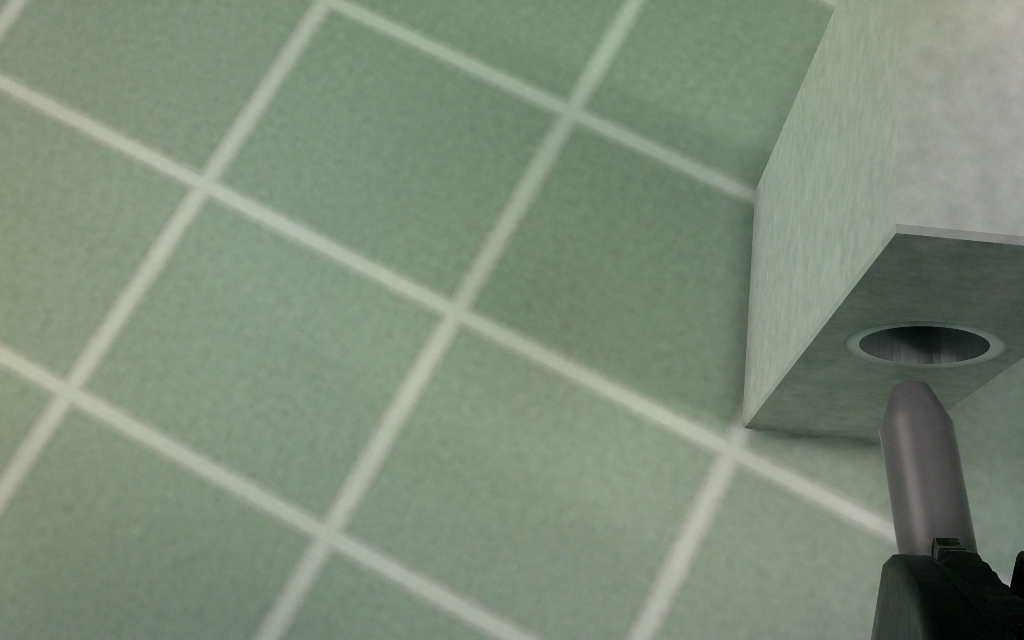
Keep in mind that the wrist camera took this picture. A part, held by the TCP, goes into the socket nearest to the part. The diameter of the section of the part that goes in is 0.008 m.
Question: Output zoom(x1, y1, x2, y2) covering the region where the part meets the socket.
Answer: zoom(664, 280, 1024, 640)
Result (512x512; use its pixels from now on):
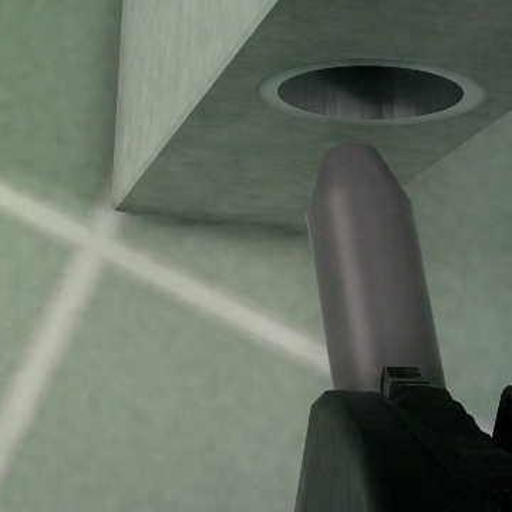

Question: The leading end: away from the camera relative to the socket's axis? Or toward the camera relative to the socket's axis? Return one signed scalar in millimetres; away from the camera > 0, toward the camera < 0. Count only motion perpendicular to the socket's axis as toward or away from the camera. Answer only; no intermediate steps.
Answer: 4

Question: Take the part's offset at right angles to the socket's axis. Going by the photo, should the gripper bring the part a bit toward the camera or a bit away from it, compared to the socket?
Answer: A bit toward the camera, 4 mm.

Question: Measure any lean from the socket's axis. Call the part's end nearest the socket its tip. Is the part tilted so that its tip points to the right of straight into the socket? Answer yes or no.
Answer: no

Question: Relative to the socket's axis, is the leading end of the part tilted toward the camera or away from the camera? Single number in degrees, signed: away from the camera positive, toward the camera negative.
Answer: 5
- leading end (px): (349, 151)
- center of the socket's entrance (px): (368, 93)
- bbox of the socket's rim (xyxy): [277, 65, 463, 119]
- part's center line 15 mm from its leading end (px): (379, 334)
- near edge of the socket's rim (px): (369, 65)
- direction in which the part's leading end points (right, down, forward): [-0.01, -0.90, 0.43]
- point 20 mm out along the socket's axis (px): (366, 349)
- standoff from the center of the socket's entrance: 4 mm
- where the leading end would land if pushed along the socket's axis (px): (349, 107)
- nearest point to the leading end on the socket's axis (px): (368, 138)
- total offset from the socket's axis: 4 mm
